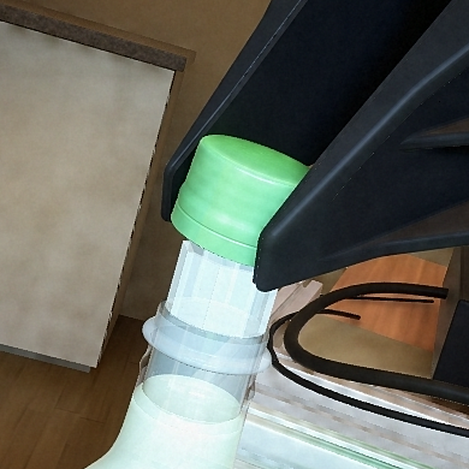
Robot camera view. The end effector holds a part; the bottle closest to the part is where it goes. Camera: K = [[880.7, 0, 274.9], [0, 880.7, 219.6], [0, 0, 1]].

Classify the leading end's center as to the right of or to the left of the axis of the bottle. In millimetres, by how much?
0.7 mm left
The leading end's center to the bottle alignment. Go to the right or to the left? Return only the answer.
Right
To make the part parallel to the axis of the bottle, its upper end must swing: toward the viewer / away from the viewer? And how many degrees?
6° away
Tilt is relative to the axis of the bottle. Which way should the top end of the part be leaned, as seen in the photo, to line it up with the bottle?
Left
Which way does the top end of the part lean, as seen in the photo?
Right
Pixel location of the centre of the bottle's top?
[232, 256]
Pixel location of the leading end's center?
[234, 238]
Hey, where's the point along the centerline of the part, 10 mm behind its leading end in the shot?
[252, 191]
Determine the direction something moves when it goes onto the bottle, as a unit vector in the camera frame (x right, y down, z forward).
[-0.28, 0.94, 0.18]
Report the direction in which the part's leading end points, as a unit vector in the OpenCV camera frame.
[-0.35, 0.89, 0.28]
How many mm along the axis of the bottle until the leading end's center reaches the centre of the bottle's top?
4.2 mm
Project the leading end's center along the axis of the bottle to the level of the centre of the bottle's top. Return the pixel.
[228, 259]
